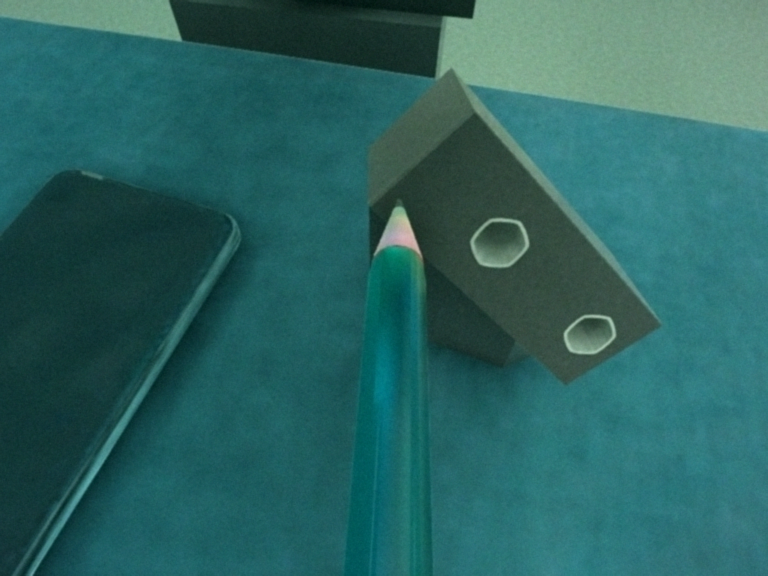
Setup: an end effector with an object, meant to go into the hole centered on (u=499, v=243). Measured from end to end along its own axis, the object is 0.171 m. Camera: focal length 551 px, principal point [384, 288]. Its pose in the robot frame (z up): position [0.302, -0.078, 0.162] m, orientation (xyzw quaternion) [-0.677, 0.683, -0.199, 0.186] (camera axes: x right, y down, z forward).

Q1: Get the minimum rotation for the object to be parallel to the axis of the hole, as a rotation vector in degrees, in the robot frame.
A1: [1, 9, 3]

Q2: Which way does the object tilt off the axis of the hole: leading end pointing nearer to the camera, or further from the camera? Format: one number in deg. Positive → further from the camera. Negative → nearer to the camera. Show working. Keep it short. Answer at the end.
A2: Leading end at [399, 200]
30 mm back along its center line: [394, 348]
If it were straight, that would be at [411, 318]
The difference has a component of 27.2 px further from the camera
At about 7.15 px/mm, that's 27.2 / 7.15 = 3.8 mm
Its back end leans asin(3.8 / 30) = 7° that way, so its leading end points nearer to the camera
Answer: -7

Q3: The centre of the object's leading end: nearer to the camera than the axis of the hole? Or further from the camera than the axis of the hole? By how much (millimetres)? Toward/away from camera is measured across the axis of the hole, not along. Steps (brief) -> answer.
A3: Leading end at [399, 200], hole at [499, 243]
Gap along the axis ≈ 7.8 mm
Pushed straight in, it lands at [397, 180]
Its miss has a component of 88.6 px nearer to the camera
Scale that way ≈ 5.2 px/mm
Offset = 88.6 / 5.2 = 17.0 mm
Answer: 17.0 mm nearer

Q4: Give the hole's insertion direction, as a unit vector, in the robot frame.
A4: [0.91, 0.00, -0.41]

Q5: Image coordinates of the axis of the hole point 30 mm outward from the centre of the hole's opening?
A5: [543, 354]

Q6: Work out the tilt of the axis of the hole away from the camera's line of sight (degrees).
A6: 32

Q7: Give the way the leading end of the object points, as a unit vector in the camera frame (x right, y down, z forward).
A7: [0.04, -0.68, 0.74]
